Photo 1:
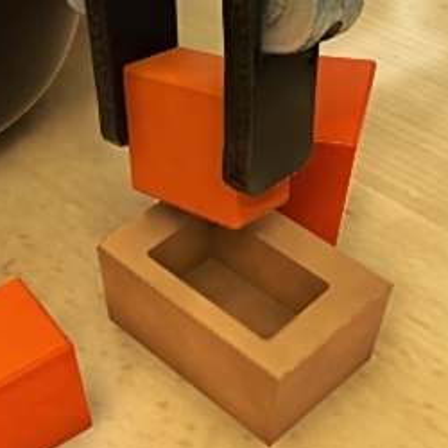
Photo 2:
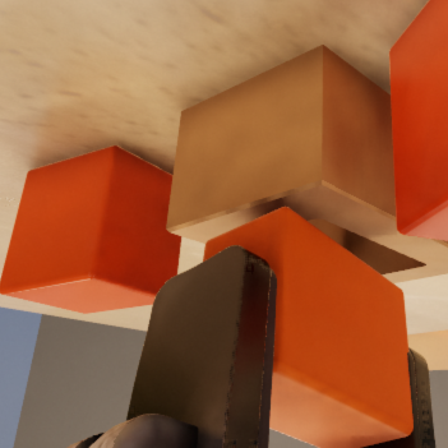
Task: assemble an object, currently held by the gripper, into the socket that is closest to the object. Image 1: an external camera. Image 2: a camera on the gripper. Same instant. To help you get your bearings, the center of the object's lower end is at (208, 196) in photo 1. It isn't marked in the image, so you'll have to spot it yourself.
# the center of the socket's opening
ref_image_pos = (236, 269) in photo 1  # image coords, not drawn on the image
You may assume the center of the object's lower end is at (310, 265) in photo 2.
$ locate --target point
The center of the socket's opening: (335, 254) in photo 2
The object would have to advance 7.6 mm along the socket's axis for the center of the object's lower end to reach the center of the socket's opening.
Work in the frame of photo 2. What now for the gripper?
Swing the object's back end 15° to the far side, pivoting on its leading end. Move the object 5.1 mm right and 17.8 mm to the far side. Then slide it straight in.
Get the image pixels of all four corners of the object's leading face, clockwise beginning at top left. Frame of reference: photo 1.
(130, 190), (184, 165), (292, 202), (235, 233)
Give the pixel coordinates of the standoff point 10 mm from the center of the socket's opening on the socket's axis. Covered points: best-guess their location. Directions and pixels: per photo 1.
(238, 236)
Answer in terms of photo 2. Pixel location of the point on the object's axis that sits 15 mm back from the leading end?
(308, 342)
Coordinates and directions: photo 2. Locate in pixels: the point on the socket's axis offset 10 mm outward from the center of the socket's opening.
(336, 299)
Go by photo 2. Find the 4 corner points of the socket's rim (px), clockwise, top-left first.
(230, 241), (317, 217), (429, 265), (348, 281)
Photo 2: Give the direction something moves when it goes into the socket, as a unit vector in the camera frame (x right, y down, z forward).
[0.00, -0.89, 0.46]
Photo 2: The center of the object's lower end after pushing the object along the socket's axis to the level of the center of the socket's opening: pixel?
(311, 227)
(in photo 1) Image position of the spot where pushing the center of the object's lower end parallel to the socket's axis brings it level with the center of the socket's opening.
(208, 221)
